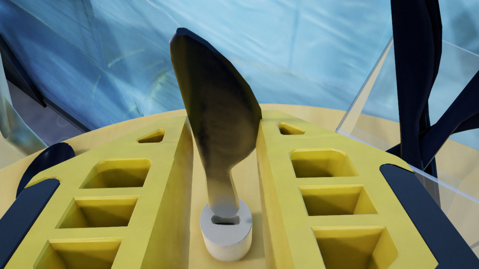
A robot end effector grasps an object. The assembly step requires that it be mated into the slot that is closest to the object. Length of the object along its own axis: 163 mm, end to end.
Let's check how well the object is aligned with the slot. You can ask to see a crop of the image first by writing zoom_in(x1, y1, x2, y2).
zoom_in(180, 150, 280, 250)
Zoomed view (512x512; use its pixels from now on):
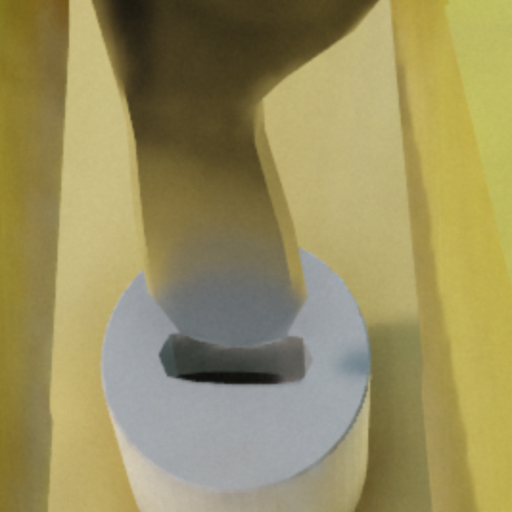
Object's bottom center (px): (233, 332)
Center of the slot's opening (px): (235, 357)
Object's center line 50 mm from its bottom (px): (228, 220)
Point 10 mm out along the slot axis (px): (231, 324)
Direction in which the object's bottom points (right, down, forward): [-0.02, 0.34, 0.94]
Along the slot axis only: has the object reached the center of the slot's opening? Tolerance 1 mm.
No
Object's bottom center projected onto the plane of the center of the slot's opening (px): (238, 377)
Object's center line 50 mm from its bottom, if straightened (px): (207, 121)
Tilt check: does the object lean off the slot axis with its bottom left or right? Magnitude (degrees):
Left, 1°
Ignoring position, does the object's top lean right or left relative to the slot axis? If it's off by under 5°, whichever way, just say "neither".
neither
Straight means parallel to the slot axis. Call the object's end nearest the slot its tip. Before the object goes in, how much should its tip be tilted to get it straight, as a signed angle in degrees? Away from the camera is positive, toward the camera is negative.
-9°
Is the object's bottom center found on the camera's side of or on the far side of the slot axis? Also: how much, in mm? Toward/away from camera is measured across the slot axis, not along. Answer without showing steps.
Camera's side, 2 mm
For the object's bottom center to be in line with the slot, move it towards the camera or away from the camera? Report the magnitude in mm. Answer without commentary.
Away, 2 mm
